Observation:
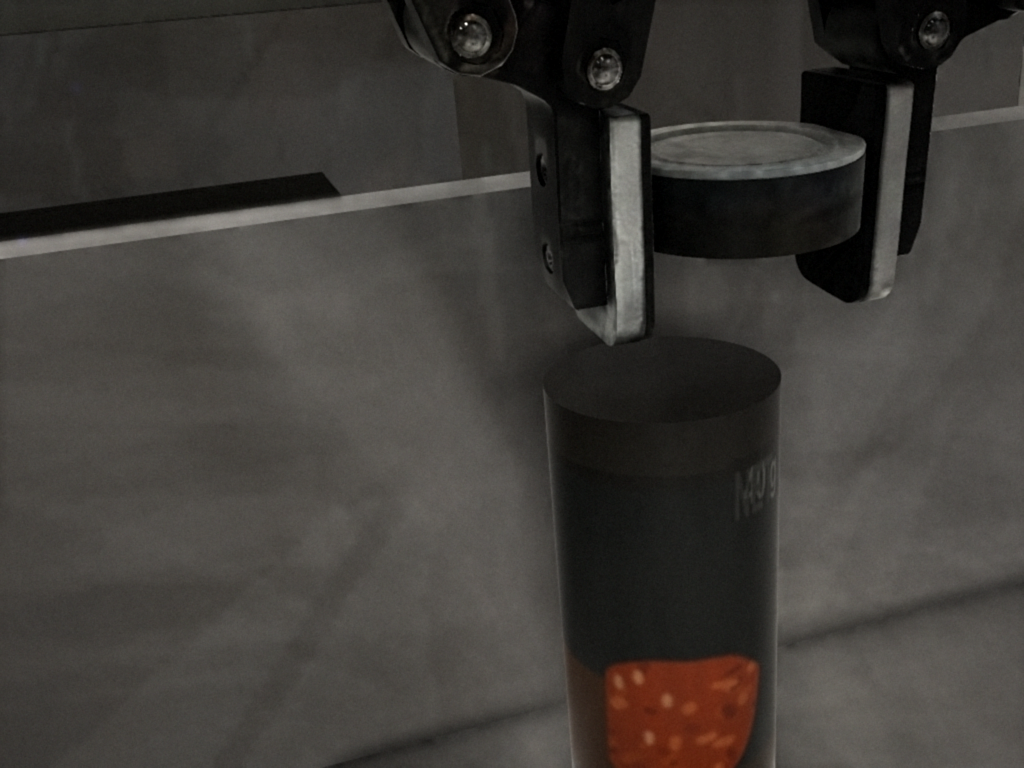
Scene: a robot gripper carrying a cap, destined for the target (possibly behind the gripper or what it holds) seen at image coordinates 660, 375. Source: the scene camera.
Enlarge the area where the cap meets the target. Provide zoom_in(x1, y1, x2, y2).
zoom_in(440, 0, 1000, 560)
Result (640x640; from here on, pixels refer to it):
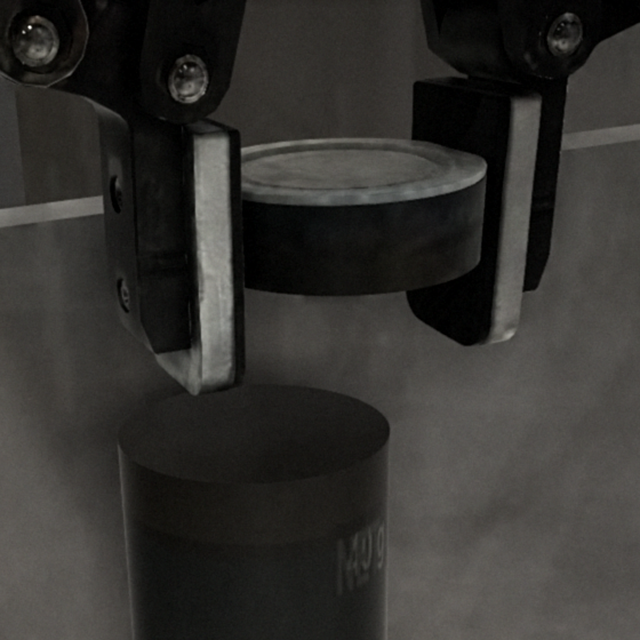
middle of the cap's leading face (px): [333, 254]
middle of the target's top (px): [251, 428]
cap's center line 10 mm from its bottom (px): [335, 185]
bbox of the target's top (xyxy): [117, 383, 389, 483]
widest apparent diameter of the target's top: 272 px
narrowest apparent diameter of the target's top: 99 px
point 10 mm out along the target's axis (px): [249, 364]
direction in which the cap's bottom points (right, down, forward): [0.06, 0.91, 0.41]
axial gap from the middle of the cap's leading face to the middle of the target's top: 24.2 mm
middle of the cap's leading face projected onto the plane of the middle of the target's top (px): [334, 410]

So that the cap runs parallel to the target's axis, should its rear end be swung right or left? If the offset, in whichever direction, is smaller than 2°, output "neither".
neither

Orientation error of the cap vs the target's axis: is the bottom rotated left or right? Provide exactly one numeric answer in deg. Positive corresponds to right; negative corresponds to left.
-1

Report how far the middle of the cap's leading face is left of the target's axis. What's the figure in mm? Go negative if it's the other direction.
-12.3

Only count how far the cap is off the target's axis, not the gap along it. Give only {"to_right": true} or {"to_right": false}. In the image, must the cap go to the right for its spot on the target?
{"to_right": false}

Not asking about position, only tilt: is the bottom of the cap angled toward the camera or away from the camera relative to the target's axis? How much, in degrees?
away, 2°

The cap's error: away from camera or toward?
Away from the camera.

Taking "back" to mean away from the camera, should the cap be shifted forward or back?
forward
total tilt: 3°
